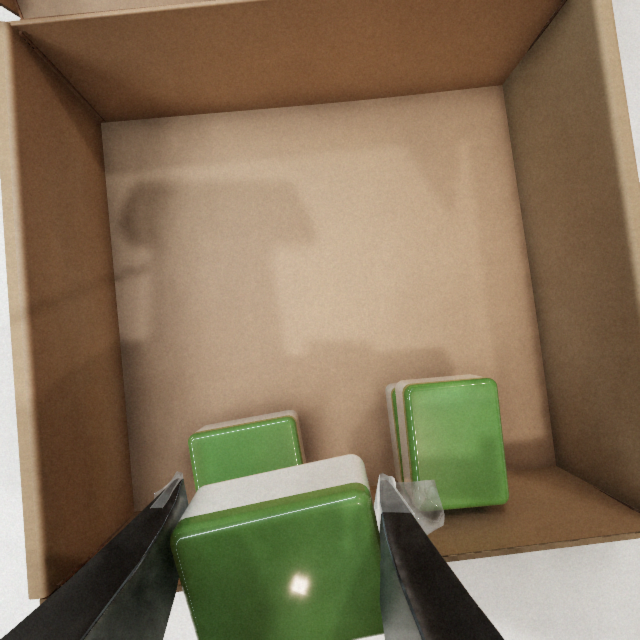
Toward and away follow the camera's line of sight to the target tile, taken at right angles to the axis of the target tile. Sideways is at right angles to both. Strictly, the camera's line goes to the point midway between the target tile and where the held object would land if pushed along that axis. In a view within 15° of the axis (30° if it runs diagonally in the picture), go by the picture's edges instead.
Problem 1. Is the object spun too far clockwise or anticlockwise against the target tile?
anticlockwise
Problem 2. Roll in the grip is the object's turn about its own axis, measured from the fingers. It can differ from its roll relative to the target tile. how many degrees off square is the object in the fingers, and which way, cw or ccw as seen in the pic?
13° ccw
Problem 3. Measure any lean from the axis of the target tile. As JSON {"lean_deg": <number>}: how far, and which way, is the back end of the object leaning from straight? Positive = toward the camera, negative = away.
{"lean_deg": -9}
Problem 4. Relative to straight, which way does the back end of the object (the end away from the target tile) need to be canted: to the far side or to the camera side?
Camera side
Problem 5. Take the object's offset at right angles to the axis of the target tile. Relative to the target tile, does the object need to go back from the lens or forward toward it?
Back from the lens, 9.0 mm.
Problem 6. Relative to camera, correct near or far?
Far
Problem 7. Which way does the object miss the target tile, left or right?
right
